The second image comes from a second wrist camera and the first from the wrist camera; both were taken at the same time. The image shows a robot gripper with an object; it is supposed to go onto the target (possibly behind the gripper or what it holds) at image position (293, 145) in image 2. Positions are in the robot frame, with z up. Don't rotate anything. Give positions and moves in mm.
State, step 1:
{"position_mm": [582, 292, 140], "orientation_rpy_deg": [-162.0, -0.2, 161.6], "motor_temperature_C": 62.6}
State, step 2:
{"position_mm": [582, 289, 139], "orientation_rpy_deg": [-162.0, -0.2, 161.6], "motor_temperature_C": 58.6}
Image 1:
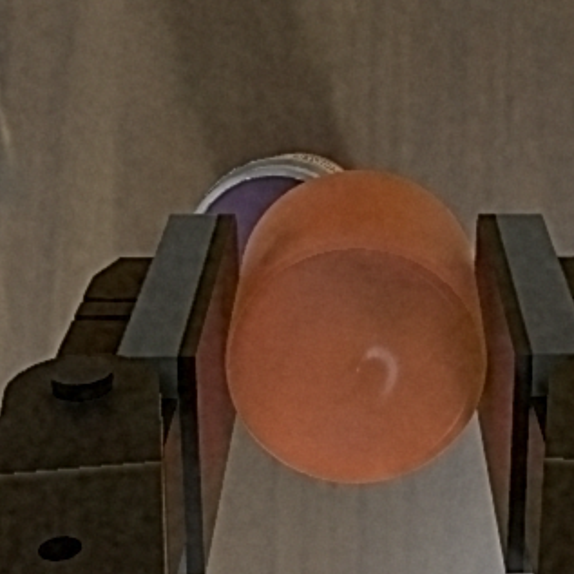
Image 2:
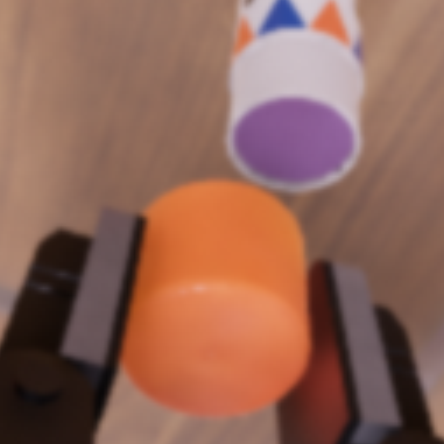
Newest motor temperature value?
58.6 C
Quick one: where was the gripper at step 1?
[582, 292, 140]
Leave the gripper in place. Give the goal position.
[582, 289, 139]
